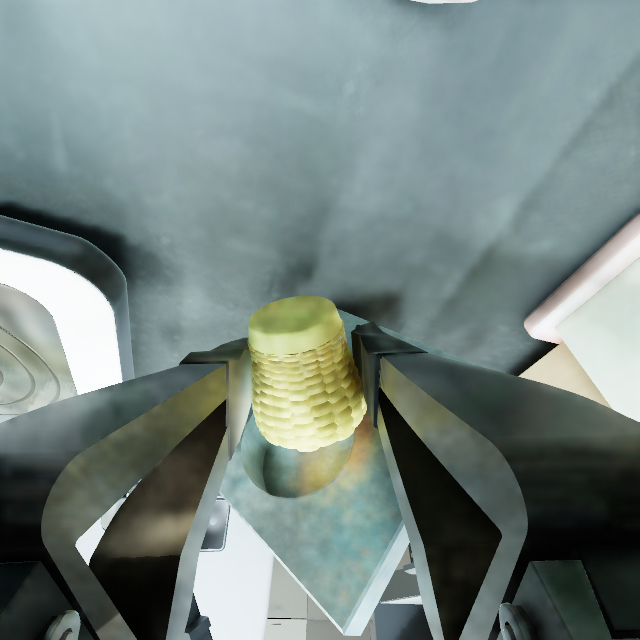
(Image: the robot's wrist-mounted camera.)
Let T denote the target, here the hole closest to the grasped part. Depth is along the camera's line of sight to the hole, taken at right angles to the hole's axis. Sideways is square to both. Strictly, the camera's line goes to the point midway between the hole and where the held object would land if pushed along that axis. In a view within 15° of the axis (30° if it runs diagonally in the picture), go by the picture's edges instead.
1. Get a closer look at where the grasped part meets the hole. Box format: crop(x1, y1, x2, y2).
crop(160, 290, 430, 560)
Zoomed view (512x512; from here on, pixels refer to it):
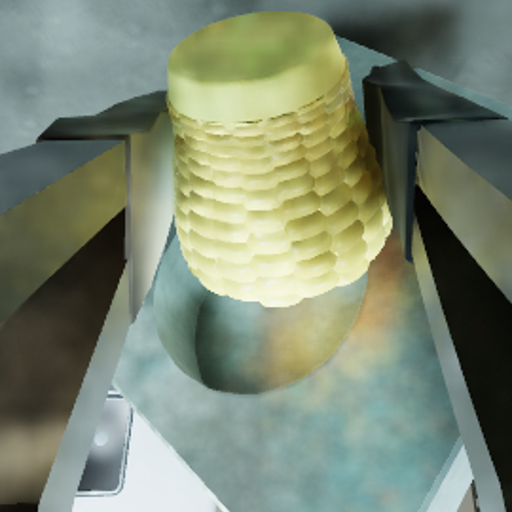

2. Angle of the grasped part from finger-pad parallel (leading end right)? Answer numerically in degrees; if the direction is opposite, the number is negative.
7

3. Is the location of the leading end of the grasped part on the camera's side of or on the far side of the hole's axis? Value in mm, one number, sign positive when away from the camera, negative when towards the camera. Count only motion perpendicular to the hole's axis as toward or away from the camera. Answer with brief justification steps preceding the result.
Leading end at (287, 225), hole at (258, 273)
Gap along the axis ≈ 6.1 mm
Pushed straight in, it lands at (295, 240)
Its miss has a component of 8.4 px away from the camera
Scale that way ≈ 4.74 px/mm
Offset = 8.4 / 4.74 = 1.8 mm
=> 1.8

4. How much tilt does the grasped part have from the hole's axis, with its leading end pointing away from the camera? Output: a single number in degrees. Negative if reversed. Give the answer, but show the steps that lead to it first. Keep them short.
Leading end at (287, 225)
30 mm back along its center line: (258, 83)
If it were straight, that would be at (240, 124)
The difference has a component of 34.8 px away from the camera
At about 4.63 px/mm, that's 34.8 / 4.63 = 7.5 mm
Its tail end leans asin(7.5 / 30) = 14° that way, so its leading end points towards the camera
=> -14

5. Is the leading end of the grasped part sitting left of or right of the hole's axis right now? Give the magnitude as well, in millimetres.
8.9 mm right

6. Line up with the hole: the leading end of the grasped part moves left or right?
left

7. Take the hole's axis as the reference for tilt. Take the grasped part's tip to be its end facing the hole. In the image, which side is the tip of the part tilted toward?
Left

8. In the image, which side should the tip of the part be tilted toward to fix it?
Right
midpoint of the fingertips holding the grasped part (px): (278, 100)
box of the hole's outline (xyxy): [154, 179, 366, 393]
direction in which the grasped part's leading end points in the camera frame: [0.15, 0.89, 0.44]
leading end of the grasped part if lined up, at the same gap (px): (248, 258)
